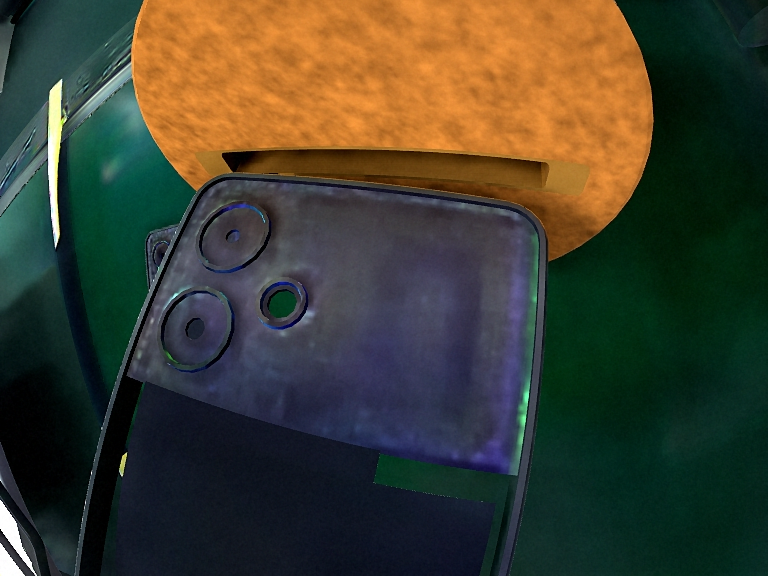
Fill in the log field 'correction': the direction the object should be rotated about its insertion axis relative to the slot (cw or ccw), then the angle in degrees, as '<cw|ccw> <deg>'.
ccw 4.3
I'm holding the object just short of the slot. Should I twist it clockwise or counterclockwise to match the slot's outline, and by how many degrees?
Counterclockwise, 4.3 degrees.
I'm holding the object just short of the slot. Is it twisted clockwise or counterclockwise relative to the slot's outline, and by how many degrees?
Clockwise, 4.3 degrees.
